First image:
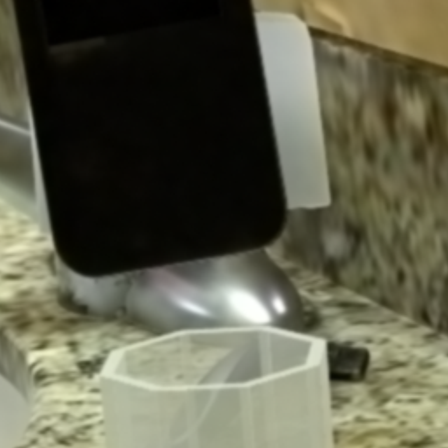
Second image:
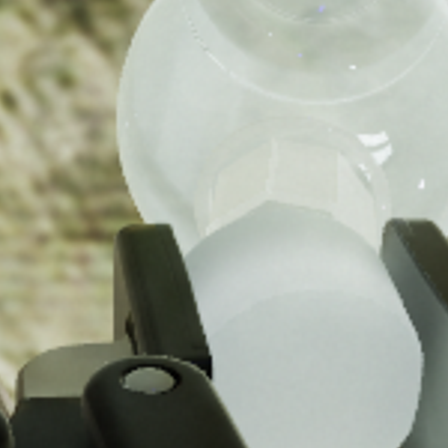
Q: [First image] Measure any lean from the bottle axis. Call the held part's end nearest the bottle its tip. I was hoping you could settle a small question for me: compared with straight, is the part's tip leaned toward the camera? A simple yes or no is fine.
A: Yes
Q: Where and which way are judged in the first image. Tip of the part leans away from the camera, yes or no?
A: No
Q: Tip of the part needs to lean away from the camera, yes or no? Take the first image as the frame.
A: Yes
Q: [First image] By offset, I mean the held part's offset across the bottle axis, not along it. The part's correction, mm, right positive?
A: 1.7 mm
